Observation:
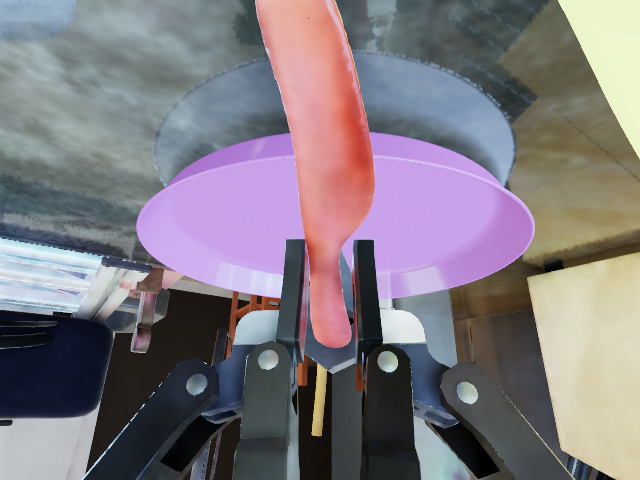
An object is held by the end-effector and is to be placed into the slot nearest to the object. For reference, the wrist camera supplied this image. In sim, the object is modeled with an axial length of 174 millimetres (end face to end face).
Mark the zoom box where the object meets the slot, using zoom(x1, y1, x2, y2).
zoom(270, 280, 390, 400)
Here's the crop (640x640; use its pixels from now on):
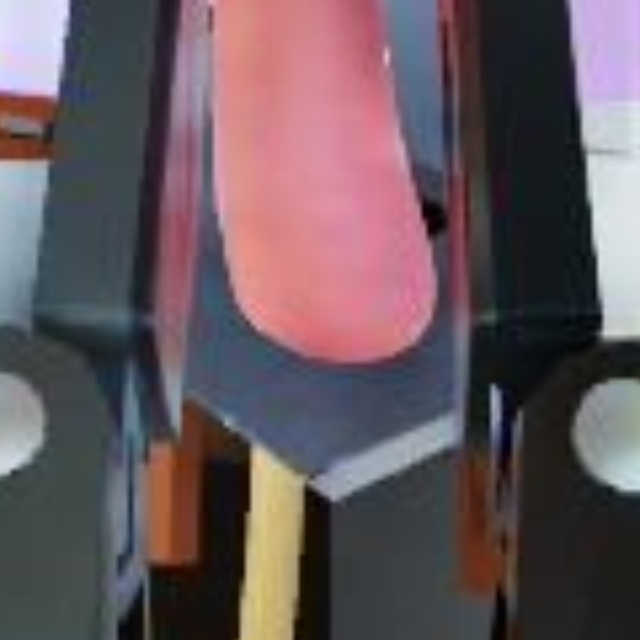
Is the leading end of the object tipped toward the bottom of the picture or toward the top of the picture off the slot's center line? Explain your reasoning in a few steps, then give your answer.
Leading end at [336, 351]
50 mm back along its center line: [327, 111]
If it were straight, that would be at [280, 269]
The difference has a component of 161.2 px toward the top of the picture
At about 12.78 px/mm, that's 161.2 / 12.78 = 12.6 mm
Its tail end leans asin(12.6 / 50) = 15° that way, so its leading end points toward the bottom of the picture
Answer: Down
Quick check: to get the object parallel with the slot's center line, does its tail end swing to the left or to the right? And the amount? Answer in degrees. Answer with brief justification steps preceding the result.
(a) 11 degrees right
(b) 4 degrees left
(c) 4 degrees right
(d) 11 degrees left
Leading end at [336, 351]
50 mm back along its center line: [327, 111]
If it were straight, that would be at [280, 269]
The difference has a component of 45.9 px to the right
At about 12.73 px/mm, that's 45.9 / 12.73 = 3.6 mm
Its tail end leans asin(3.6 / 50) = 4° that way, so its leading end points to the left
Answer: b
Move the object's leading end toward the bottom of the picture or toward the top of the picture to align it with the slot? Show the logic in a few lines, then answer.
Leading end at [336, 351], slot at [331, 195]
Gap along the axis ≈ 0.7 mm
Pushed straight in, it lands at [337, 352]
Its miss has a component of 157.0 px toward the bottom of the picture
Scale that way ≈ 10.06 px/mm
Offset = 157.0 / 10.06 = 15.6 mm
Answer: Up
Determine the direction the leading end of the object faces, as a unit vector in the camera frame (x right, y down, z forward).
[0.04, 0.60, 0.80]
